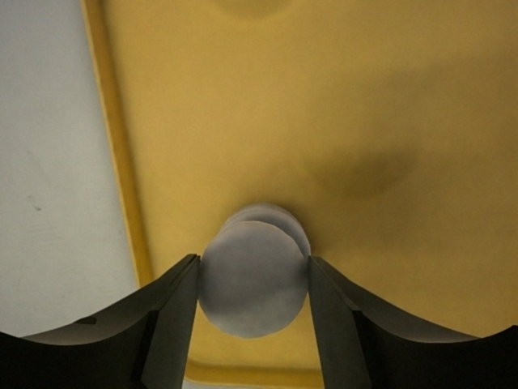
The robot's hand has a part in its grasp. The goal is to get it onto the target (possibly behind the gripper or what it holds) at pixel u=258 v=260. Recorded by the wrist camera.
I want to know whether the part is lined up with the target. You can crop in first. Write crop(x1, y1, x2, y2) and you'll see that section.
crop(140, 149, 380, 389)
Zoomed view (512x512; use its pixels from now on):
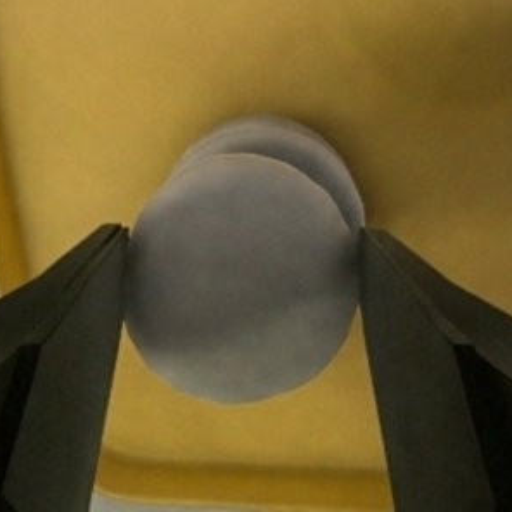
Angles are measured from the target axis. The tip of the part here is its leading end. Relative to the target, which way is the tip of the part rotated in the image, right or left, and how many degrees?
Left, 8 degrees
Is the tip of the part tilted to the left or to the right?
The tip is tilted to the left.
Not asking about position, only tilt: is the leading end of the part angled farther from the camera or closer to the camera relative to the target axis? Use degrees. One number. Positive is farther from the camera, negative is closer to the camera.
+16
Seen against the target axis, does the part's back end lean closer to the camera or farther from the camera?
Closer
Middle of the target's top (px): [252, 236]
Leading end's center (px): [239, 273]
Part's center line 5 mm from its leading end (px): [240, 280]
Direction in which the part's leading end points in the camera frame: [-0.06, -0.03, 1.00]
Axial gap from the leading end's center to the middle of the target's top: 20.0 mm
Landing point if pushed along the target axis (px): [253, 235]
